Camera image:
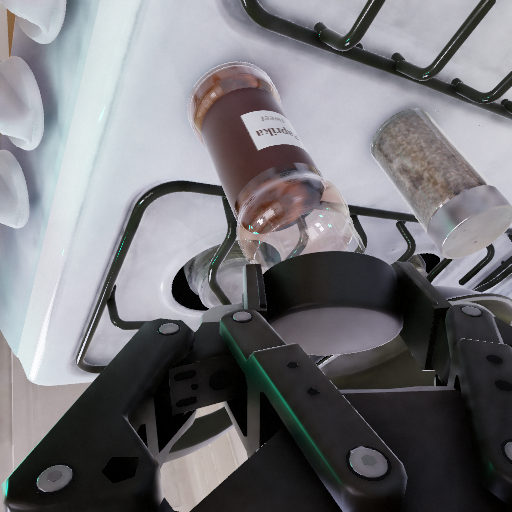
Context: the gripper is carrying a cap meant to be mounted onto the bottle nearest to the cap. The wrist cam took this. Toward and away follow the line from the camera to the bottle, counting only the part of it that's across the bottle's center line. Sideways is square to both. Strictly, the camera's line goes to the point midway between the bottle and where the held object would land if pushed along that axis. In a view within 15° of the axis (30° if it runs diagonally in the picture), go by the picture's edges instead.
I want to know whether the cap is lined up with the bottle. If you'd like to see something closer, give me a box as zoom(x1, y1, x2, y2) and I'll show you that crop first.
zoom(160, 170, 430, 440)
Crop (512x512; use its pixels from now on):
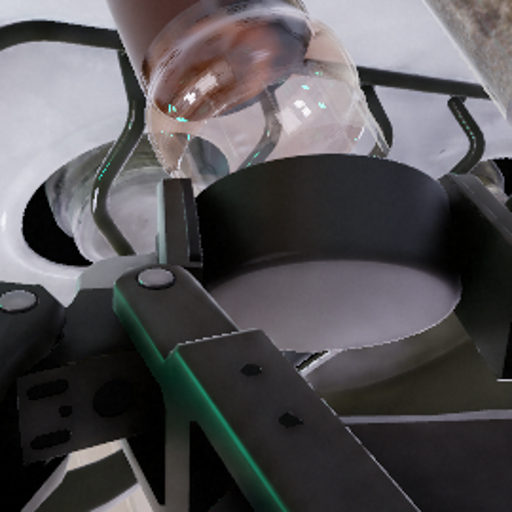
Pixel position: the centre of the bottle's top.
(293, 189)
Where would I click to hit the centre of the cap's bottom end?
(315, 217)
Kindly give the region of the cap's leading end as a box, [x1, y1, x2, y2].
[185, 152, 449, 269]
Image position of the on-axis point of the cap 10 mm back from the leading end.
(319, 265)
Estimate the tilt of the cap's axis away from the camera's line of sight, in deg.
63.9
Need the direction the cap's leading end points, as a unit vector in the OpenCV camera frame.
[0.00, -0.87, 0.50]
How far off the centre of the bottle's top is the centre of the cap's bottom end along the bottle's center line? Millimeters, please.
13.2 mm
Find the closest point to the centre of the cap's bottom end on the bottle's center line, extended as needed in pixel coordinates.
(319, 239)
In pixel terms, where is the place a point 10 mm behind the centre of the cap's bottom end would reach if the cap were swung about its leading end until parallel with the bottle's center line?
(337, 260)
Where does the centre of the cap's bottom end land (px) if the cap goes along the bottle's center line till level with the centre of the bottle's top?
(288, 166)
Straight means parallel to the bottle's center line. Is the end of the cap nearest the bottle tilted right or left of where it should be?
right
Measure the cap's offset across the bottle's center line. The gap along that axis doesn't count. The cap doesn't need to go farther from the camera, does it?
Yes, it does.
